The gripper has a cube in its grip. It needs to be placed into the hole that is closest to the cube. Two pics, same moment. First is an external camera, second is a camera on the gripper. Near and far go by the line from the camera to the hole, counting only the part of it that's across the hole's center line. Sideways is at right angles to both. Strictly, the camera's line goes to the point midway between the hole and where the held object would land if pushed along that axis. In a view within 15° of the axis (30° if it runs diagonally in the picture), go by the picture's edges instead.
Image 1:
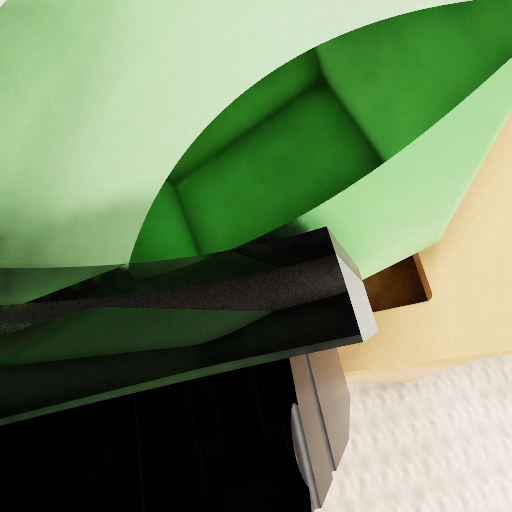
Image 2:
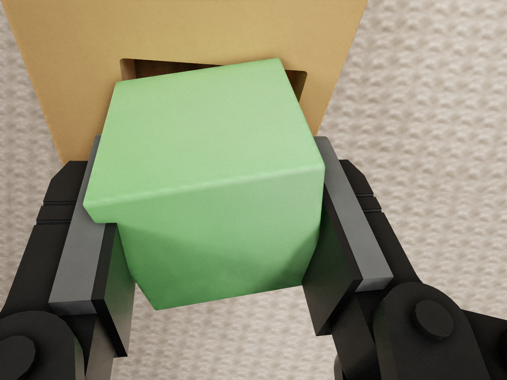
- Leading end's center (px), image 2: [212, 134]

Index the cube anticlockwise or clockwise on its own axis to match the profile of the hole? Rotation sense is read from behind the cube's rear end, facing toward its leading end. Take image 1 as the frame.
Clockwise

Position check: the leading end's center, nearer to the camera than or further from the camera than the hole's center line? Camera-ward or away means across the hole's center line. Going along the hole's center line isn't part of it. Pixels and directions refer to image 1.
Nearer
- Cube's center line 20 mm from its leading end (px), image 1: [224, 148]
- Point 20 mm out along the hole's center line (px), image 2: [218, 195]
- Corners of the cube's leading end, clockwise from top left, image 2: [114, 80], [279, 55], [283, 174], [161, 193]
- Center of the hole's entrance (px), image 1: [273, 215]

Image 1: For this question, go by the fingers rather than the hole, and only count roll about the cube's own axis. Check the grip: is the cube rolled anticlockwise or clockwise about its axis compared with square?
Anticlockwise
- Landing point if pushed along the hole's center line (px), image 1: [283, 209]
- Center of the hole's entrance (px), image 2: [212, 136]

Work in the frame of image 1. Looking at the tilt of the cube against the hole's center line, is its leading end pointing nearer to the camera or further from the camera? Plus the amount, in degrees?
Further, 2.3°

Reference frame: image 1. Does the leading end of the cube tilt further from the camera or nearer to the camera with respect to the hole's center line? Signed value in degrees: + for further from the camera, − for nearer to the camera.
2.3
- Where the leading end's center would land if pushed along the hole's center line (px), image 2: [211, 130]
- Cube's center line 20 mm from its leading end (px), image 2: [217, 190]
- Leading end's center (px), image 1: [279, 206]
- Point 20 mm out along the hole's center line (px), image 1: [207, 170]
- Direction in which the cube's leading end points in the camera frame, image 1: [0.40, 0.20, 0.89]

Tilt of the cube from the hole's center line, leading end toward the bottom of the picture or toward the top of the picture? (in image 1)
Down
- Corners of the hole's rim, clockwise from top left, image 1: [176, 166], [354, 71], [434, 299], [198, 348]
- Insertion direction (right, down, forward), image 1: [0.46, 0.18, 0.87]
